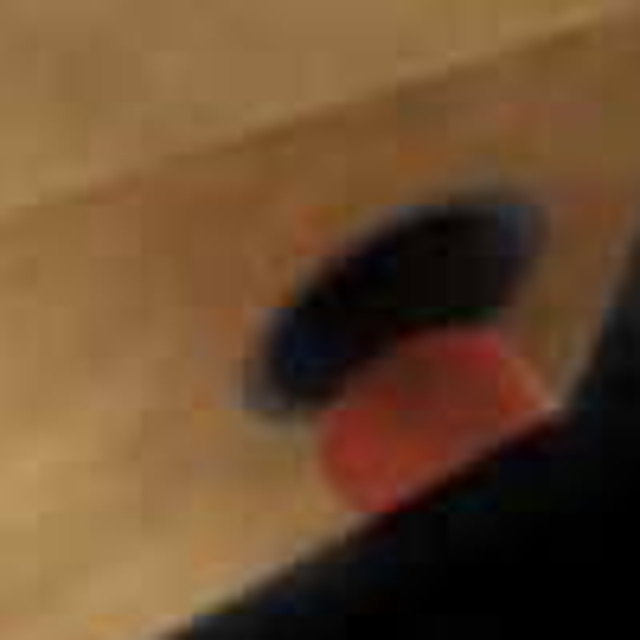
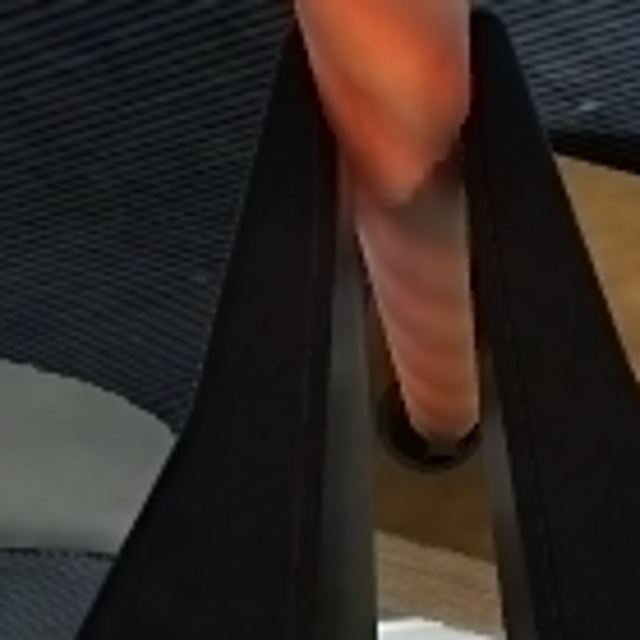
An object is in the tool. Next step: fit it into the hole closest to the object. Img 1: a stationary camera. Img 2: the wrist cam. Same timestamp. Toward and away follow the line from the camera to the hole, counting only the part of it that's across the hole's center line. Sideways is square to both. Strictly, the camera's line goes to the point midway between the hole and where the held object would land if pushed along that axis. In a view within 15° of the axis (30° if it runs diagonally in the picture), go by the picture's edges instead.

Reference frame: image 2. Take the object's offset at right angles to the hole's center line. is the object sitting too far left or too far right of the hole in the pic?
too far right

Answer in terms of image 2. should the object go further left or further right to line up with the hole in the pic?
further left

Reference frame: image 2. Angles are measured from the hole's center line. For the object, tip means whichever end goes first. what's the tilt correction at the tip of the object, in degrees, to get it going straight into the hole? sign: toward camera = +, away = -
+7.6°
